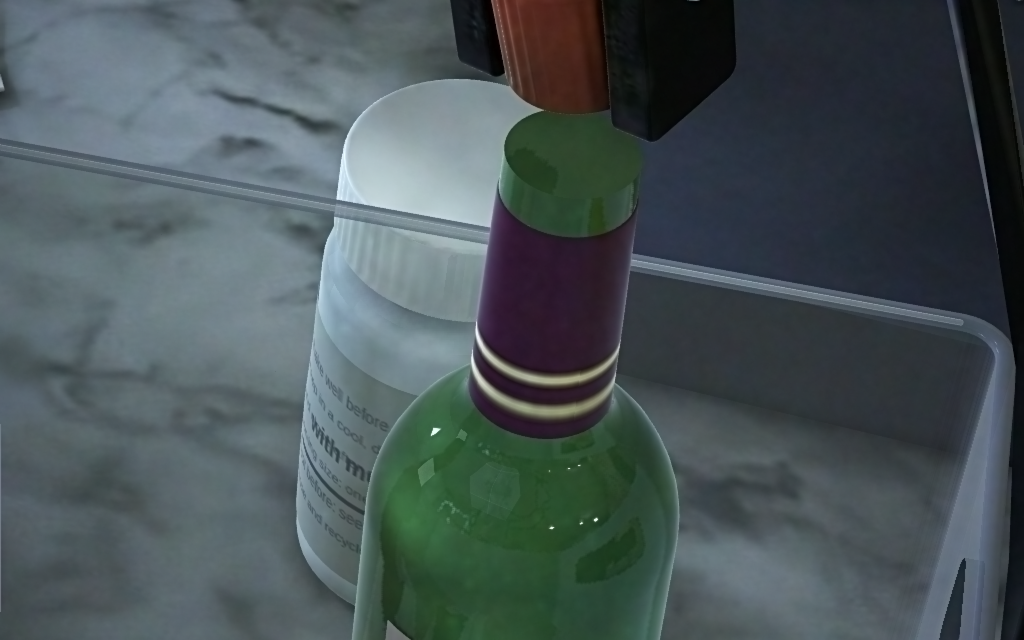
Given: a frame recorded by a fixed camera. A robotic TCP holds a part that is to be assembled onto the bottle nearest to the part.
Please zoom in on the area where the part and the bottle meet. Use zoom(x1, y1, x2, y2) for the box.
zoom(380, 0, 780, 400)
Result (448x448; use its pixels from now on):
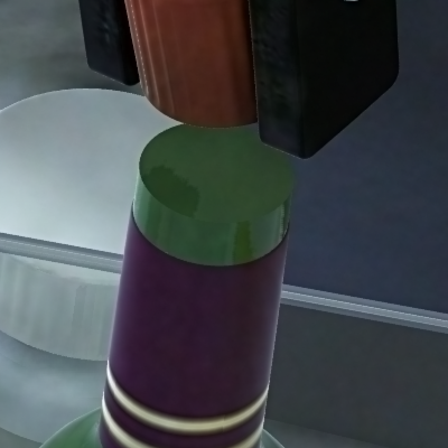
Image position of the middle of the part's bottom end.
[232, 66]
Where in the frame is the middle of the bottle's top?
[216, 170]
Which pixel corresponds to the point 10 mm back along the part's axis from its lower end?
[222, 7]
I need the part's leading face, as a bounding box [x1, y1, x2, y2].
[139, 5, 324, 129]
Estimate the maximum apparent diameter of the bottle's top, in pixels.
156
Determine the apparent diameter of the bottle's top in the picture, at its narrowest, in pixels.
101
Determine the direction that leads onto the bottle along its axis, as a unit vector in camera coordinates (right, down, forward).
[-0.10, 0.73, 0.68]
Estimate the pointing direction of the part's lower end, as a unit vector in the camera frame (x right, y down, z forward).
[0.14, 0.70, 0.70]
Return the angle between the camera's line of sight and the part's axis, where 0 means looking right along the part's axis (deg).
49
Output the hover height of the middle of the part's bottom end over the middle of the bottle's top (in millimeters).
19.5
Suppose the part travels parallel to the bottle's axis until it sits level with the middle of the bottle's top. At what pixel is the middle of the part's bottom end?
[215, 181]
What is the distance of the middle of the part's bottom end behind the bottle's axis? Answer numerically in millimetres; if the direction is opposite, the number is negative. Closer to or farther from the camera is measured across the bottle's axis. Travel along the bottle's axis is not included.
-2.1
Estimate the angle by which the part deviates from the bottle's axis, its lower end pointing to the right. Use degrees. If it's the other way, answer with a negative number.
13
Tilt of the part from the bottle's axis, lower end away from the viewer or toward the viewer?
Away
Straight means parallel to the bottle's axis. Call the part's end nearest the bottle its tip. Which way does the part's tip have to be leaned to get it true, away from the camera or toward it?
Toward
